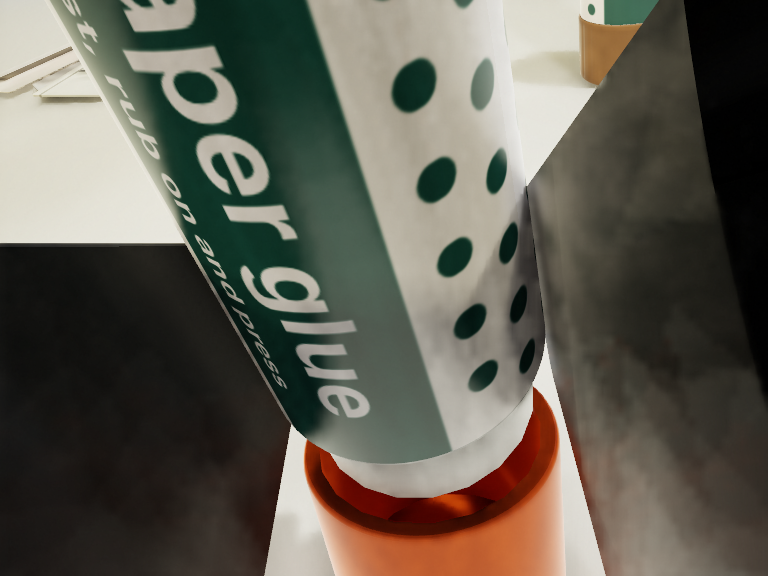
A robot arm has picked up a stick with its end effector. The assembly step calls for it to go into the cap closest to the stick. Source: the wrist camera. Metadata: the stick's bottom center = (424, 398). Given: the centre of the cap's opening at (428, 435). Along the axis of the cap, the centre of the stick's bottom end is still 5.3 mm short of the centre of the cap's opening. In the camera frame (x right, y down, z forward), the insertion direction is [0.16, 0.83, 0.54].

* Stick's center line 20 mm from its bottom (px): (382, 276)
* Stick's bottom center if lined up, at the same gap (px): (422, 399)
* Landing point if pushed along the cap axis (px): (430, 434)

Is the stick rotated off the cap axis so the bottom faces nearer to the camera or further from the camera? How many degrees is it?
13.9° further

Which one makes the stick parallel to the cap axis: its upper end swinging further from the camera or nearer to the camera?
Further

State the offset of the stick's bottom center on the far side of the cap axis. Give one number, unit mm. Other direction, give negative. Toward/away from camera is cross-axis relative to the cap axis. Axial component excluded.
0.0

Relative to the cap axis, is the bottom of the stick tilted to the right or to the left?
Right

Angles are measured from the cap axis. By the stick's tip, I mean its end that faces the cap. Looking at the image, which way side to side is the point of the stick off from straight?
Right
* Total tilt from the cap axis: 14.9°
